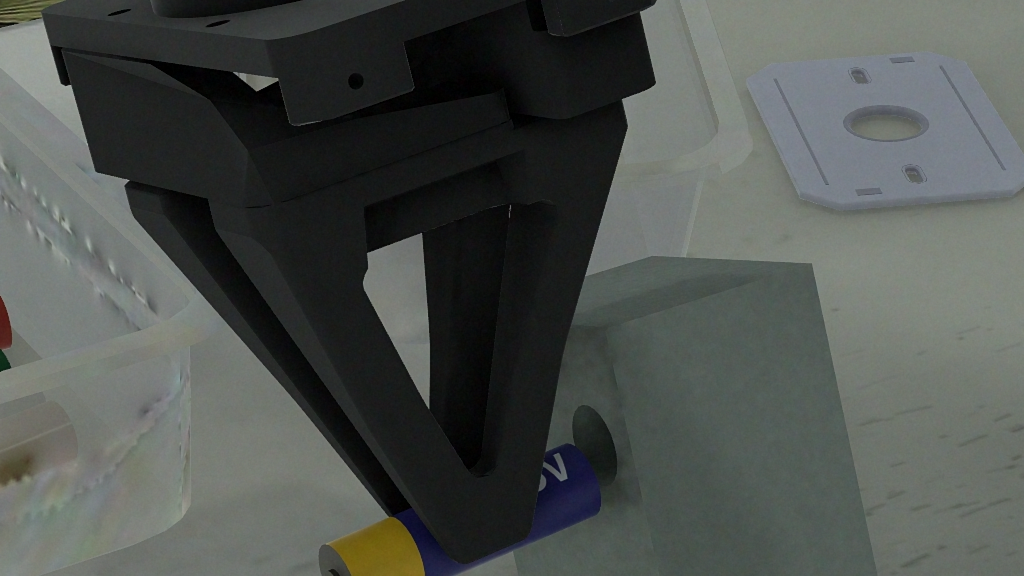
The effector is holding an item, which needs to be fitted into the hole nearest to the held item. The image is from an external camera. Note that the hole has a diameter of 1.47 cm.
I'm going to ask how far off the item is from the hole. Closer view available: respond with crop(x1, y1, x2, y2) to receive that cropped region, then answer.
crop(270, 146, 700, 576)
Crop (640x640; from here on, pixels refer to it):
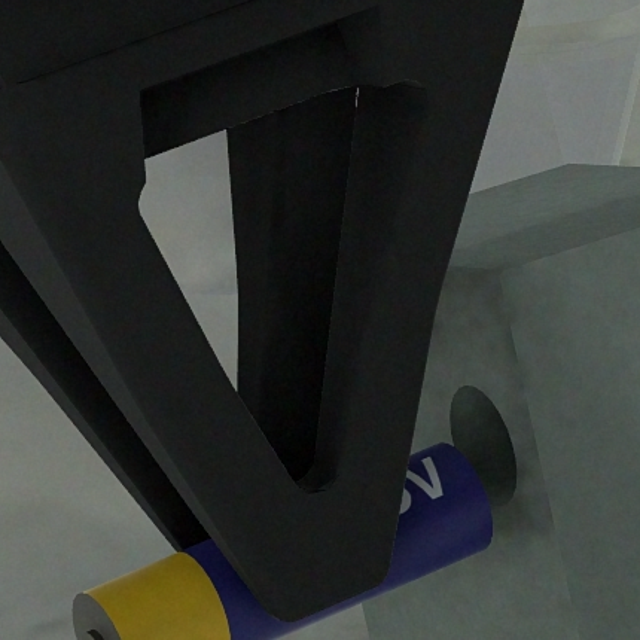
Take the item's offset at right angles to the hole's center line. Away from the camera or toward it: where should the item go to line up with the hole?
Toward it
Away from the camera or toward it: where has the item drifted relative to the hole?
Away from it
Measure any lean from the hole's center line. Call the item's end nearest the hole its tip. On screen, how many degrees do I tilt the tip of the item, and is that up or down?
4°, down
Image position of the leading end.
(462, 496)
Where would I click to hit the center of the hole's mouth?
(483, 446)
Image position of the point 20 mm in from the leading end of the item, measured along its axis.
(317, 557)
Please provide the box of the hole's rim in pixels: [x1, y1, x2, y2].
[449, 385, 517, 506]
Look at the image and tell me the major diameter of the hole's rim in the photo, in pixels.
126 px
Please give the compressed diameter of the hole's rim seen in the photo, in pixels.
57 px
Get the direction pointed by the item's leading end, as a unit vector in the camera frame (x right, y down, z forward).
[0.84, -0.33, 0.42]
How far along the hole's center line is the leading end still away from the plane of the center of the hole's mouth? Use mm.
4 mm
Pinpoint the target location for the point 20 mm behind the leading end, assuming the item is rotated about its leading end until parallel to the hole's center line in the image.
(314, 546)
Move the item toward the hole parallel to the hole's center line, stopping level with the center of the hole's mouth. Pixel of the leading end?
(492, 486)
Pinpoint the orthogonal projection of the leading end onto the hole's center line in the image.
(453, 455)
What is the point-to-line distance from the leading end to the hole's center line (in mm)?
5 mm
